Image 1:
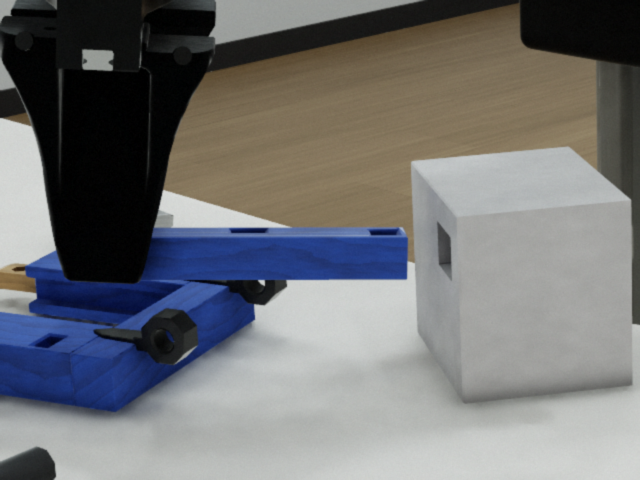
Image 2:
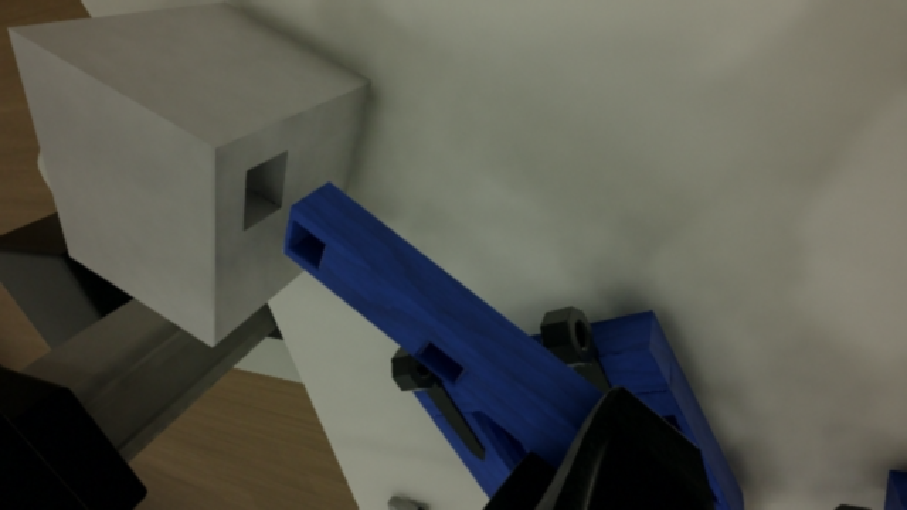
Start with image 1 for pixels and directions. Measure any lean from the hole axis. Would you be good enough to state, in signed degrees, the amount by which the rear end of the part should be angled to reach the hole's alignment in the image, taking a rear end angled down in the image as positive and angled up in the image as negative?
+6°
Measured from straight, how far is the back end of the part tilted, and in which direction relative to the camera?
6°, away from the camera
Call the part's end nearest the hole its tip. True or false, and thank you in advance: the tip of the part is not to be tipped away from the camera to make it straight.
False
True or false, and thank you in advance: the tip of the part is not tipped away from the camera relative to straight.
True
